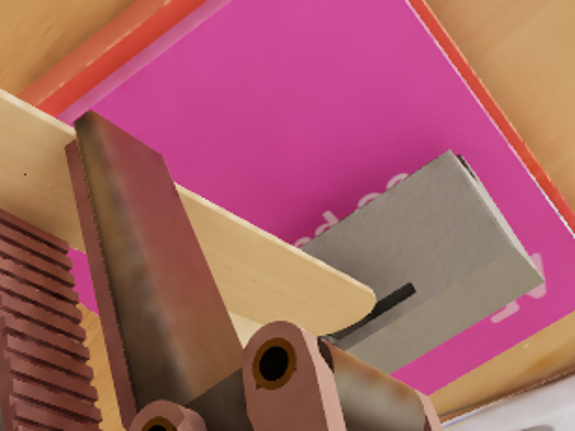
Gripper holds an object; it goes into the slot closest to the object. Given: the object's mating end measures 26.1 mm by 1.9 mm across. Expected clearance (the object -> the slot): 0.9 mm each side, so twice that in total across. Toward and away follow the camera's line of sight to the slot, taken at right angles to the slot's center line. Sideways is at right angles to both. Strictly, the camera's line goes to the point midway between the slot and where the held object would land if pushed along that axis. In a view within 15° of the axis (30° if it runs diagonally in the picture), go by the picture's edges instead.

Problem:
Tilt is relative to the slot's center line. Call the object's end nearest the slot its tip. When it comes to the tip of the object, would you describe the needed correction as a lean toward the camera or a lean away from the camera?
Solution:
Away
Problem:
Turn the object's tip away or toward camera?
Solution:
away
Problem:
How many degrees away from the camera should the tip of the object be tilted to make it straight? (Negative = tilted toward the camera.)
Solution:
6°
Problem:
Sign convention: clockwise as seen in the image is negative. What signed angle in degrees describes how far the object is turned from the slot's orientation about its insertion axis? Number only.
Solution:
-7
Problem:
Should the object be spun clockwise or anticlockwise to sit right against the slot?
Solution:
anticlockwise
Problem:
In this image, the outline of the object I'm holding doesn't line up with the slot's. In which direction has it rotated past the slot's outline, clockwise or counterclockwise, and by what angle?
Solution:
Clockwise, 7°.
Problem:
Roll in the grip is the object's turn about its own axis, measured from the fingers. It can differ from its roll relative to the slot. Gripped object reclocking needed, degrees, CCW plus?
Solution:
+6°
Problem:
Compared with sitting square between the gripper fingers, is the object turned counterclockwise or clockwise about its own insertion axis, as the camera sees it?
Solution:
Clockwise
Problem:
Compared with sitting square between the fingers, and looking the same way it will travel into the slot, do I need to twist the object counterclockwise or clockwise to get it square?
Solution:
counterclockwise
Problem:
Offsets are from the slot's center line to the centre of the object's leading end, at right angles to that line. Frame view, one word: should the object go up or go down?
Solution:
up
